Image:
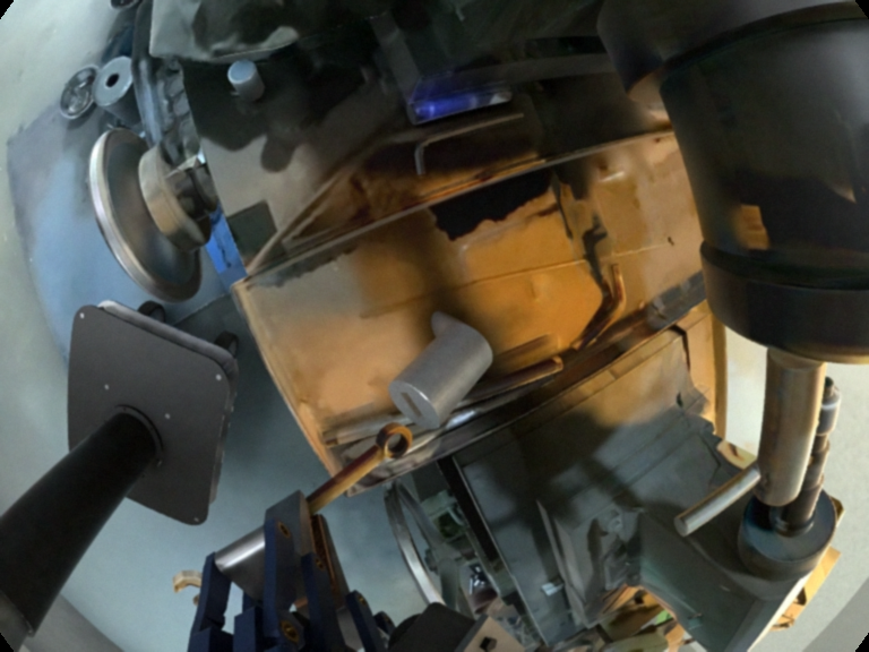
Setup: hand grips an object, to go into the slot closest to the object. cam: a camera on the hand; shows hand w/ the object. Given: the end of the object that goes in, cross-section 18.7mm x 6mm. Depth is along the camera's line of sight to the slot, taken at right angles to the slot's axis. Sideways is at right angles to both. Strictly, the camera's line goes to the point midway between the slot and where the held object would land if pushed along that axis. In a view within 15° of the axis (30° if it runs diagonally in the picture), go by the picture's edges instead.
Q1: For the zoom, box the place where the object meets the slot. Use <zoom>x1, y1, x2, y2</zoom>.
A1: <zoom>290, 360, 480, 550</zoom>
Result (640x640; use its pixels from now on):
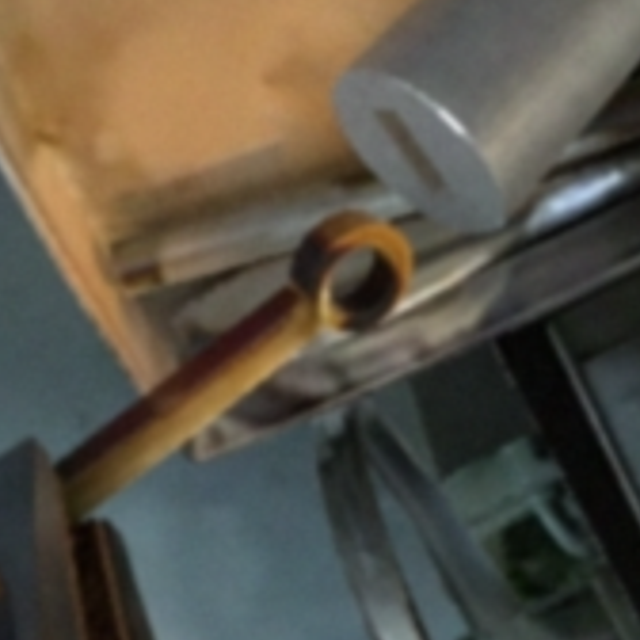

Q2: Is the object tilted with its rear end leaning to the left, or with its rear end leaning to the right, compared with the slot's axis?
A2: left
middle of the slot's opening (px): (415, 155)
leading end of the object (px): (396, 234)

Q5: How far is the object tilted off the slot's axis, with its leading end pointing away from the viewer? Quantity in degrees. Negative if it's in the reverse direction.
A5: -8

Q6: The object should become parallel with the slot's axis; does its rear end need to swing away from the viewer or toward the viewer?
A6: toward

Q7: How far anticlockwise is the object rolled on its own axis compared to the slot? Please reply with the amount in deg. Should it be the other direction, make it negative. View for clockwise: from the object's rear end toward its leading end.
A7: -14

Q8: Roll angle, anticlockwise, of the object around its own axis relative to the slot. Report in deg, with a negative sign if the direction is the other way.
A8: -14
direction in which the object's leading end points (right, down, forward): [0.72, -0.53, 0.44]

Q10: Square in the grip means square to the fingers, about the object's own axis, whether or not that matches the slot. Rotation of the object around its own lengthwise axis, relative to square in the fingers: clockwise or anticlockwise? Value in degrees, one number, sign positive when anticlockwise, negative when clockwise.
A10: -13
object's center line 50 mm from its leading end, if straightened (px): (179, 465)
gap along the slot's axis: 12.7 mm
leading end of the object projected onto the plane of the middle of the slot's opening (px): (446, 180)
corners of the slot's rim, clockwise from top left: (371, 109), (395, 110), (458, 200), (433, 197)
